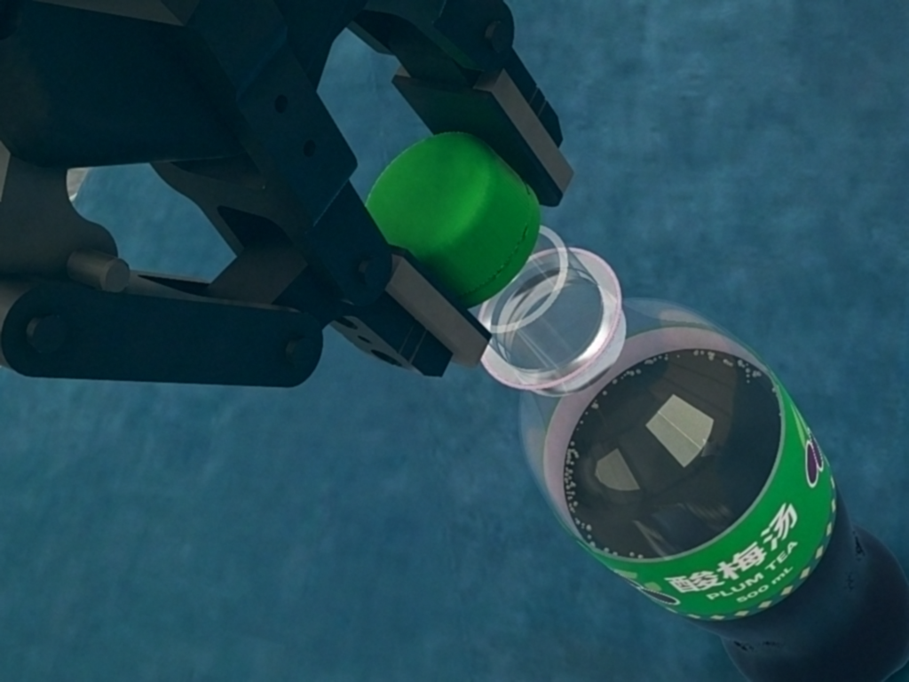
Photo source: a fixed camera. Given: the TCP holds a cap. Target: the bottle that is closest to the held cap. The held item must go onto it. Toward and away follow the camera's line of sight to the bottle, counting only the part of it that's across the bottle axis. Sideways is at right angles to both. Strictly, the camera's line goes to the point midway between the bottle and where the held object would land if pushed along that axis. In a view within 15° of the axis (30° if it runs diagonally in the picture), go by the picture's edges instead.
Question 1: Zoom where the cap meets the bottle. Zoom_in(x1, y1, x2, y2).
zoom_in(410, 110, 660, 360)
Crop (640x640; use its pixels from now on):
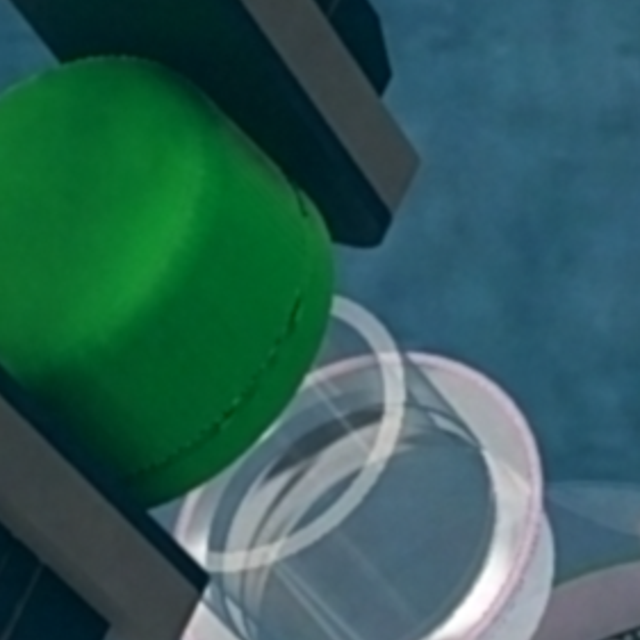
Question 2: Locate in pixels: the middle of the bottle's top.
(256, 427)
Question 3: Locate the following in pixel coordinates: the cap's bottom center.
(158, 340)
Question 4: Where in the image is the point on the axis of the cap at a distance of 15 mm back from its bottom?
(46, 232)
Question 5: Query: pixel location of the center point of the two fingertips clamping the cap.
(162, 349)
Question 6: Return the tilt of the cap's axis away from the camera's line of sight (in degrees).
48.0°
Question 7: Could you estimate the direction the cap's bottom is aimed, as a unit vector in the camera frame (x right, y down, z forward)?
[0.54, 0.46, 0.70]
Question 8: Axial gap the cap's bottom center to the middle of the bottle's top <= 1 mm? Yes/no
No
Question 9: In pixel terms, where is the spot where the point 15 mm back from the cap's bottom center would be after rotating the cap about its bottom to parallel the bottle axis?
(60, 232)
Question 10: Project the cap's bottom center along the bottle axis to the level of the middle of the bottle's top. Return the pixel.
(233, 421)
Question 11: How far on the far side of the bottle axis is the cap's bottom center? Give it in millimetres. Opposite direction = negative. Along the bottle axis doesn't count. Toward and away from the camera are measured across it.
2.1
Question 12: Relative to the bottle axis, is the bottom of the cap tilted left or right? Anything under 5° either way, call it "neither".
neither
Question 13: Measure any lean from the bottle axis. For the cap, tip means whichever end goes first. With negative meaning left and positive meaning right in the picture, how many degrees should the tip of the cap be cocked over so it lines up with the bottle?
-2.7°
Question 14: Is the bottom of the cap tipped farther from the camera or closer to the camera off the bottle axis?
Closer
